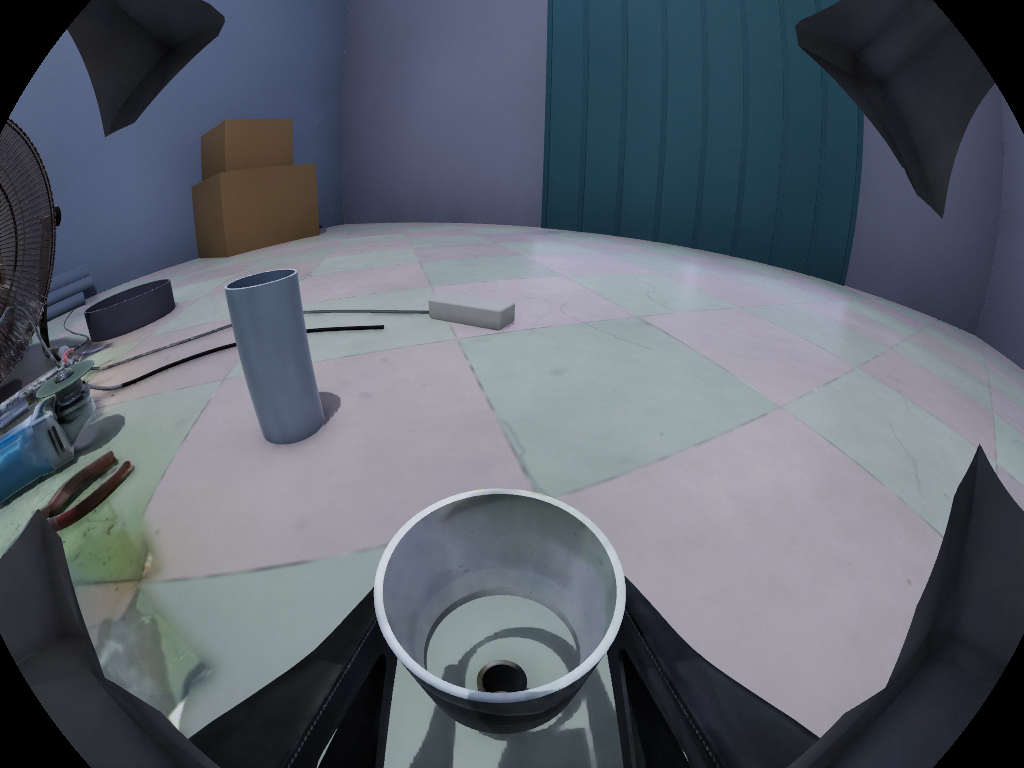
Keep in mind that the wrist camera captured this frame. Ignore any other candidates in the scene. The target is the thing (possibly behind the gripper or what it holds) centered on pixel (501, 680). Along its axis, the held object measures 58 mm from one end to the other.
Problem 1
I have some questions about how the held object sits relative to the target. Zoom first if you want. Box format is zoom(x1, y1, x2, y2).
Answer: zoom(290, 468, 590, 768)
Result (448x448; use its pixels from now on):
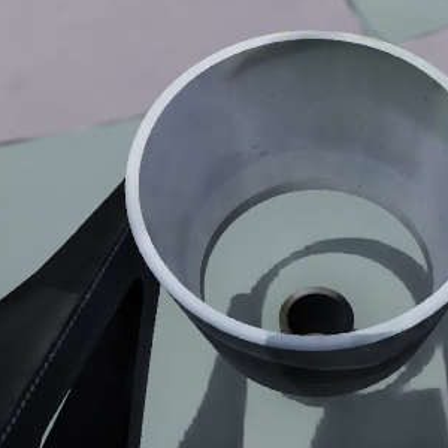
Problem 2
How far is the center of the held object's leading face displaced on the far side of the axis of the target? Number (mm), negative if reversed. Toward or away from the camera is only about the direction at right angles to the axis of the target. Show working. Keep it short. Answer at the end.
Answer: Leading end at (316, 284), target at (316, 317)
Gap along the axis ≈ 16.1 mm
Pushed straight on, it lands at (316, 307)
Its miss has a component of 10.2 px to the far side
Scale that way ≈ 3.58 px/mm
Offset = 10.2 / 3.58 = 2.8 mm
So: +2.8
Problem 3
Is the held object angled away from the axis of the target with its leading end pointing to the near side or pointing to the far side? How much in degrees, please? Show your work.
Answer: Leading end at (316, 284)
50 mm back along its center line: (313, 191)
If it were straight, that would be at (318, 167)
The difference has a component of 23.3 px to the near side
At about 5.24 px/mm, that's 23.3 / 5.24 = 4.4 mm
Its top leans asin(4.4 / 50) = 5° that way, so its leading end points to the far side
So: 5° to the far side
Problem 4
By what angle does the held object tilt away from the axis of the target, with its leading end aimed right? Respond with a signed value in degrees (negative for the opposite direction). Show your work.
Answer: Leading end at (316, 284)
50 mm back along its center line: (313, 191)
If it were straight, that would be at (318, 167)
The difference has a component of 4.9 px left
At about 6.5 px/mm, that's 4.9 / 6.5 = 0.8 mm
Its top leans asin(0.8 / 50) = 1° that way, so its leading end points right
So: +1
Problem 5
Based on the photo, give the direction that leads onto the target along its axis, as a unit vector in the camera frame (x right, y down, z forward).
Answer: [-0.02, 0.88, 0.47]
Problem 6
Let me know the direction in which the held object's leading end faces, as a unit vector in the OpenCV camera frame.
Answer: [-0.01, 0.84, 0.54]
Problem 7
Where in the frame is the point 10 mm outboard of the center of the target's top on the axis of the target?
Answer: (316, 304)
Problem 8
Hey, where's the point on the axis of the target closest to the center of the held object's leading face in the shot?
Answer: (316, 295)
